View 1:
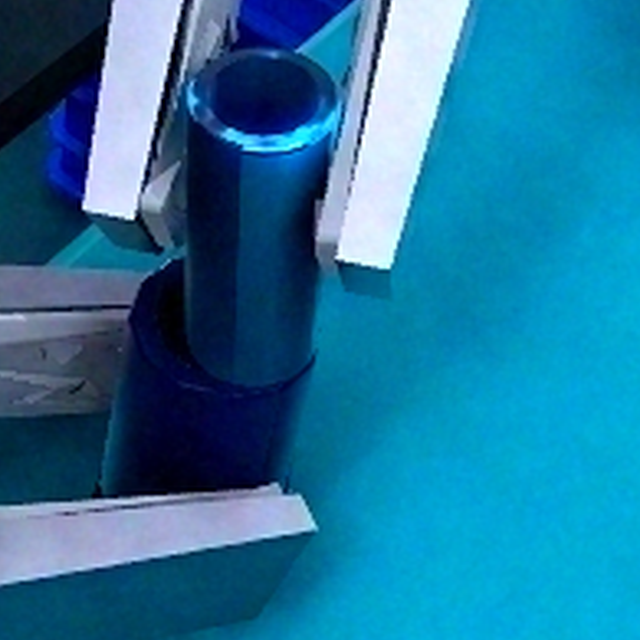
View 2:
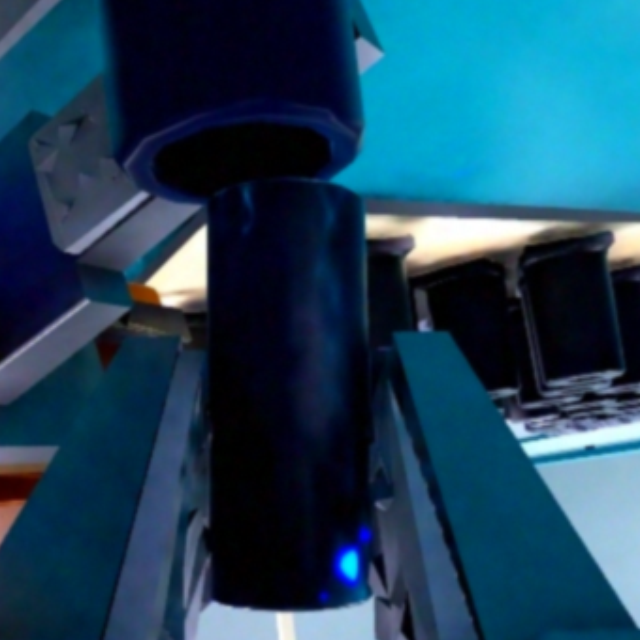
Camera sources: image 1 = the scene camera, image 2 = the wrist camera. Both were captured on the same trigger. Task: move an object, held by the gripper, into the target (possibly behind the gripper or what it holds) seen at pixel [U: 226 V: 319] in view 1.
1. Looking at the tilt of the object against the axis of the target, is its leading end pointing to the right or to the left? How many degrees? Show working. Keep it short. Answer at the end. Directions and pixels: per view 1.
Leading end at [252, 336]
30 mm back along its center line: [263, 104]
If it were straight, that would be at [305, 102]
The difference has a component of 40.3 px to the left
At about 12.31 px/mm, that's 40.3 / 12.31 = 3.3 mm
Its back end leans asin(3.3 / 30) = 6° that way, so its leading end points to the right
Answer: 6° right
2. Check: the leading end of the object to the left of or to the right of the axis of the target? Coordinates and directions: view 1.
right
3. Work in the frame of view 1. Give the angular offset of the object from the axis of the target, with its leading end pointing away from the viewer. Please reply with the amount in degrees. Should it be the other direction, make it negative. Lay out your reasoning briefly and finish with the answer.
Leading end at [252, 336]
30 mm back along its center line: [263, 104]
If it were straight, that would be at [305, 102]
The difference has a component of 9.0 px toward the viewer
At about 8.4 px/mm, that's 9.0 / 8.4 = 1.1 mm
Its back end leans asin(1.1 / 30) = 2° that way, so its leading end points away from the viewer
Answer: 2
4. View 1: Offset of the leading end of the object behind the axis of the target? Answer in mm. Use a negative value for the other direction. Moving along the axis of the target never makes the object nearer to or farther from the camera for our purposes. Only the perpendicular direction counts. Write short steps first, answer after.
View 1: leading end at [252, 336], target at [226, 319]
View 2: leading end at [285, 201], target at [242, 164]
Let g be the gap along the axis, d the offset away from view 1's camera, and s the offset to the right in view 1
s ≈ 2.8 mm
In view 1 it looks -1.2 mm out along the axis: 0.66 g + 0.76 d - 0.01 s = -1.2
In view 2 it looks 3.2 mm out along the axis: 0.92 g - 0.38 d - 0.03 s = 3.2
Solving: g = 2.2 mm, d = -3.4 mm
Answer: -3.4
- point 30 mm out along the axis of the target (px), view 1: [273, 87]
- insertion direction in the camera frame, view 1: [-0.10, 0.59, 0.80]
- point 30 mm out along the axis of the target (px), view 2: [290, 563]
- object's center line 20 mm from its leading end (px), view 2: [289, 454]
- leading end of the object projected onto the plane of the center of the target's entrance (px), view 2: [282, 175]
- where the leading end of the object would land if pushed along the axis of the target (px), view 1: [248, 351]
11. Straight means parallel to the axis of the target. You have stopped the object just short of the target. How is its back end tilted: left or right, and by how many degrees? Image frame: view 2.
Left, 6°
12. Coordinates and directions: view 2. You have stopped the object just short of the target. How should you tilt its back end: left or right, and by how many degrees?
Right, 6°
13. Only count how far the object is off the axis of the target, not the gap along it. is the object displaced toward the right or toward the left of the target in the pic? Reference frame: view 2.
toward the right
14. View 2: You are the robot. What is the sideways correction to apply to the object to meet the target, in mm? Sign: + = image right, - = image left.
-3.0 mm
